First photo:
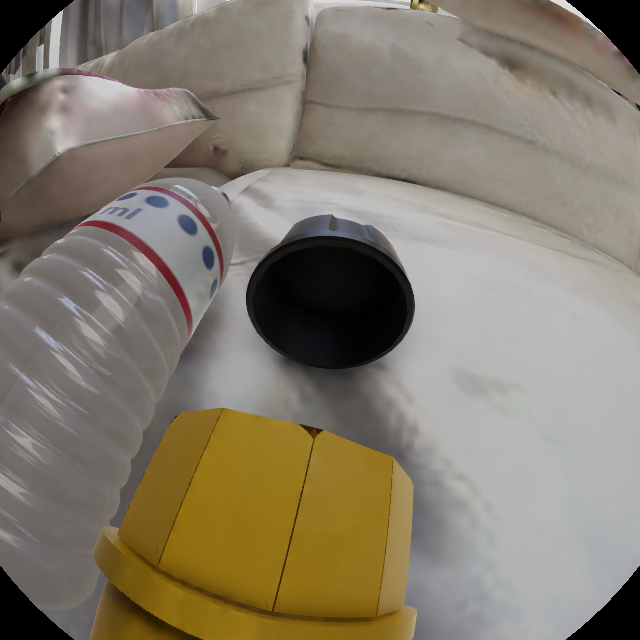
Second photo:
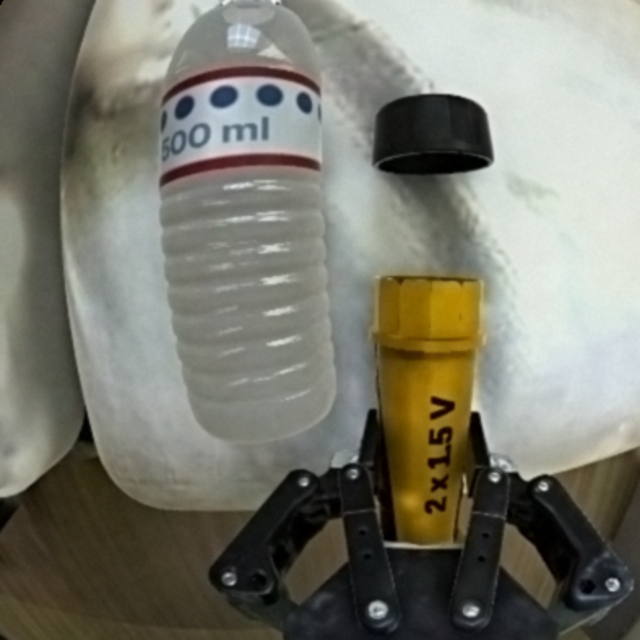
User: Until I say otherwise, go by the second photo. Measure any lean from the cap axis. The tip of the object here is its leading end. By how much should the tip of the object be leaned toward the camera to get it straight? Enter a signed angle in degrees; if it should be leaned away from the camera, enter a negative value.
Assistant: 4°

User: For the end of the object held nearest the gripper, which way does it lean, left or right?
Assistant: left

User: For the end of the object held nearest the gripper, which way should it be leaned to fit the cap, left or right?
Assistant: right

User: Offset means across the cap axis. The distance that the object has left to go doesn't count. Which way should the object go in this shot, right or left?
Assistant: It should go right.

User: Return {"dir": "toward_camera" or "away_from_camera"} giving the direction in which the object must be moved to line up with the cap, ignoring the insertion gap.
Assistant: {"dir": "away_from_camera"}
